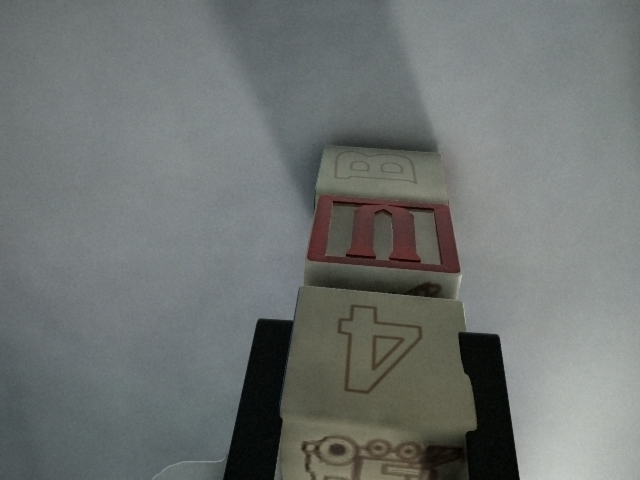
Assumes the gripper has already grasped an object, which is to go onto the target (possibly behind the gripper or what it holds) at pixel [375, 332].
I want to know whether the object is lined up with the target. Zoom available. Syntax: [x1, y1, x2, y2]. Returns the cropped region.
[260, 120, 620, 480]
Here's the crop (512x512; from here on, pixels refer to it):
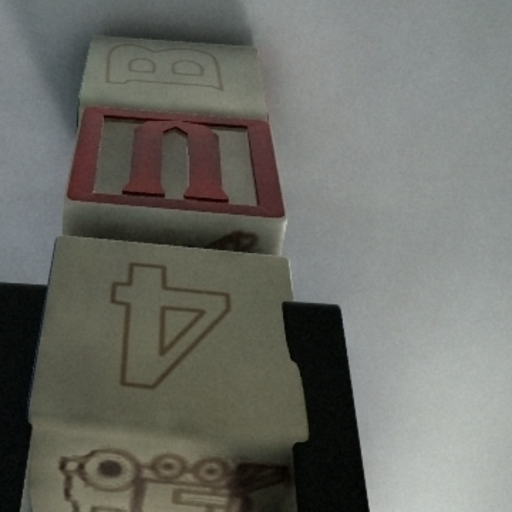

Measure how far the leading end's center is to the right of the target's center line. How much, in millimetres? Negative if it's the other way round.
0

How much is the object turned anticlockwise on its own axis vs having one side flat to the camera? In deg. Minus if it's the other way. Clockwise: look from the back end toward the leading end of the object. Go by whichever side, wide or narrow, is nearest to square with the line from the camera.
-4

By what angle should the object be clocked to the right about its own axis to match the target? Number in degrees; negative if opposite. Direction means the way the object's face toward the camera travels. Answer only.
-1

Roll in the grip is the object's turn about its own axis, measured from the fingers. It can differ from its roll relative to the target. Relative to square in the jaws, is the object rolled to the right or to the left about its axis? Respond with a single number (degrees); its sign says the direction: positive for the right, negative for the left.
2

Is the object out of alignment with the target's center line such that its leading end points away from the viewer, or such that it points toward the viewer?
Toward

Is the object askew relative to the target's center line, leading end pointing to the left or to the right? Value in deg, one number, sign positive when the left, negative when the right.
0

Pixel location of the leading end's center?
(161, 314)

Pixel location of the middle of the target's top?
(164, 302)

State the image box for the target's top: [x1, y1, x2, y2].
[54, 200, 289, 394]

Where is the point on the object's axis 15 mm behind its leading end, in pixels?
(158, 403)

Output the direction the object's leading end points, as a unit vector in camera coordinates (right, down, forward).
[0.09, -0.63, 0.77]

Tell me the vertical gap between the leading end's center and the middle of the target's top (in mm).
3

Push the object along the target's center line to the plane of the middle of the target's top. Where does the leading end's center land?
(161, 301)
